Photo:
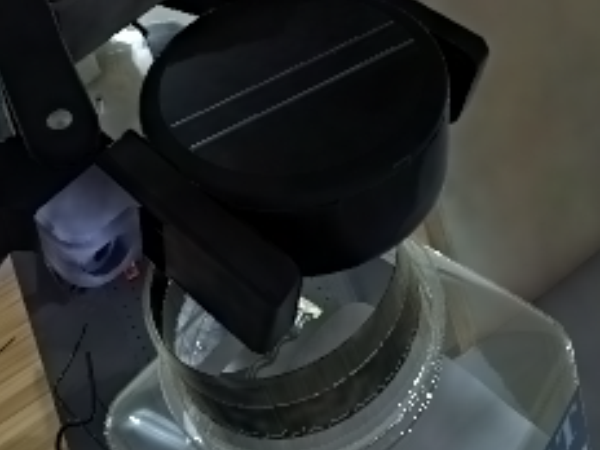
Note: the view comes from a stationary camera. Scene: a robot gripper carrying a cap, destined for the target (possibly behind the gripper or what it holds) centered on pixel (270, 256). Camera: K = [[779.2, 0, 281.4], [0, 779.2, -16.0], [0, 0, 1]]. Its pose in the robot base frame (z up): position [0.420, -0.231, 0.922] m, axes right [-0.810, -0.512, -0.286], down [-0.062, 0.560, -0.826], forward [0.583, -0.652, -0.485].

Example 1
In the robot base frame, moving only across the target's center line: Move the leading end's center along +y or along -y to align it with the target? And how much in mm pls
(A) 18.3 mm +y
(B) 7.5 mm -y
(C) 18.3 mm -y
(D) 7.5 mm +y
A

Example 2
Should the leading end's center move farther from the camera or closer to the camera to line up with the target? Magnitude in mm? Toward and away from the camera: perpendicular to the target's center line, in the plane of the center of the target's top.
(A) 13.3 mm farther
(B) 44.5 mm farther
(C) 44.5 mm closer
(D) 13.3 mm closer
D

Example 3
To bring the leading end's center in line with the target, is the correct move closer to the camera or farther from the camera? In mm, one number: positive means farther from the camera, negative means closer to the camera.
-13.3

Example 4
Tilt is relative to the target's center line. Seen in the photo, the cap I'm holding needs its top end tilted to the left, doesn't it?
Yes

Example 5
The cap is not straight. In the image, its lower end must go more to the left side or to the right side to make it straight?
right

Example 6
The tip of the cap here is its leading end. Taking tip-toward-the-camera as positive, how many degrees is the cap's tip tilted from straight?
-7 degrees

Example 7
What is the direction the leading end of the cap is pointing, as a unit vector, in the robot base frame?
[0.18, 0.03, -0.98]

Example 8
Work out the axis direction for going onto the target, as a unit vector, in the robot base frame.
[0.00, 0.00, -1.00]

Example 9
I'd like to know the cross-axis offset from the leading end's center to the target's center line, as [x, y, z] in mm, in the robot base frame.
[-1.6, 18.3, 0.0]

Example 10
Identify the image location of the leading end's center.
(302,154)

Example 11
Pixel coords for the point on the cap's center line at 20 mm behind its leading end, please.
(290,75)

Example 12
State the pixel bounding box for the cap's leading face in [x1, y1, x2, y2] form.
[161, 61, 448, 279]

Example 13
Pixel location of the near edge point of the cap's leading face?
(353,270)

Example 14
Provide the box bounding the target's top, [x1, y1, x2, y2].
[141, 157, 405, 388]

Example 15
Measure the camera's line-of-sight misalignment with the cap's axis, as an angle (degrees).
43°

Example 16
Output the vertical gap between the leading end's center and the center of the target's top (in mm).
7.2 mm

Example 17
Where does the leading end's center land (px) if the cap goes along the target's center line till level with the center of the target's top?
(312,180)
